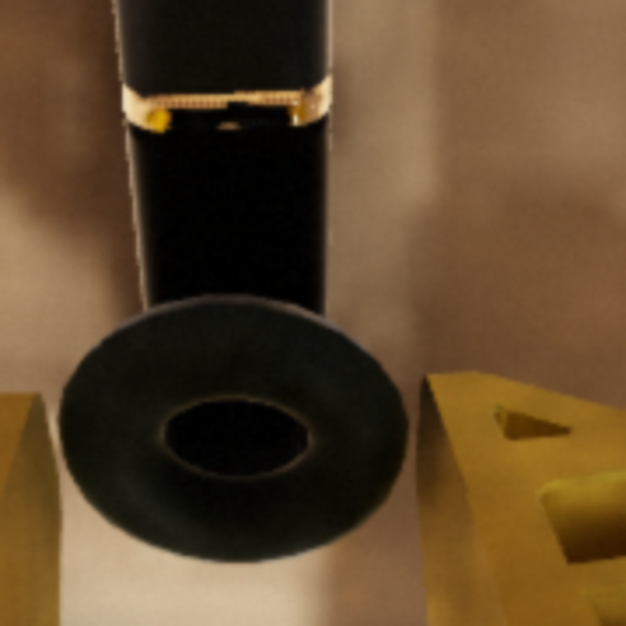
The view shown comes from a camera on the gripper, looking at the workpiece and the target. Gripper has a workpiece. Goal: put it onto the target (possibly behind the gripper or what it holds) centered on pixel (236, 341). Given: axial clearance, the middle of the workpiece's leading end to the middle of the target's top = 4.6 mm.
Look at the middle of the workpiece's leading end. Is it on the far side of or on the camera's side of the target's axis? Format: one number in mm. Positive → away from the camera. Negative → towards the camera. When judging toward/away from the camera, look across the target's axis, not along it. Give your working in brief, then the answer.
Leading end at (234, 410), target at (236, 341)
Gap along the axis ≈ 4.6 mm
Pushed straight on, it lands at (233, 369)
Its miss has a component of 28.6 px away from the camera
Scale that way ≈ 8.76 px/mm
Offset = 28.6 / 8.76 = 3.3 mm
Answer: 3.3
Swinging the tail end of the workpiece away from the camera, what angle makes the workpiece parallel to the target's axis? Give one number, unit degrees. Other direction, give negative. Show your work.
Leading end at (234, 410)
10 mm back along its center line: (236, 506)
If it were straight, that would be at (236, 509)
The difference has a component of 2.6 px towards the camera
At about 8.34 px/mm, that's 2.6 / 8.34 = 0.3 mm
Its tail end leans asin(0.3 / 10) = 2° that way, so its leading end points away from the camera
Answer: 2
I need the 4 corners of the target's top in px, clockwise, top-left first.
(128, 102), (325, 96), (319, 512), (170, 517)
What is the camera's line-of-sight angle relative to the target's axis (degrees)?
44
